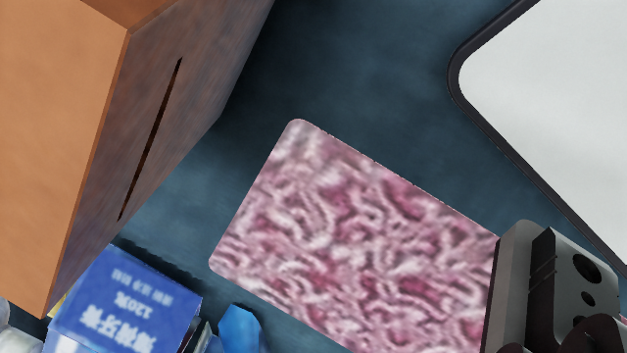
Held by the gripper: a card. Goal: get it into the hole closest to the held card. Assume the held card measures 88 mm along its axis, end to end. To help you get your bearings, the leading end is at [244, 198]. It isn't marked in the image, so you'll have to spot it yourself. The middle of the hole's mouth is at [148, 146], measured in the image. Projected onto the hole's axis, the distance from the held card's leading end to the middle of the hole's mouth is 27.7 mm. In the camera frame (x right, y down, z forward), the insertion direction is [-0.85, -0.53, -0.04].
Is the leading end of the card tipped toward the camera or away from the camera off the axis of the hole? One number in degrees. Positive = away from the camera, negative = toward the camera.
-1

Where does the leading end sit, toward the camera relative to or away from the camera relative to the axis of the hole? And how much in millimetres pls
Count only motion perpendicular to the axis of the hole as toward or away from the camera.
Toward, 11.9 mm

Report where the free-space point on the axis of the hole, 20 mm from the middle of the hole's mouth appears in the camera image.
[216, 188]

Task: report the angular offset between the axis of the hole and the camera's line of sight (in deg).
78°

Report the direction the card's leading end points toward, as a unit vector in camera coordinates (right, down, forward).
[-0.85, -0.52, -0.05]

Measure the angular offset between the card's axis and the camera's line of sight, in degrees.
89°

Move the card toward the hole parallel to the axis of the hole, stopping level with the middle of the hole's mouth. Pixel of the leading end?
[142, 135]

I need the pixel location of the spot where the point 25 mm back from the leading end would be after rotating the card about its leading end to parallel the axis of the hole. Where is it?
[335, 253]
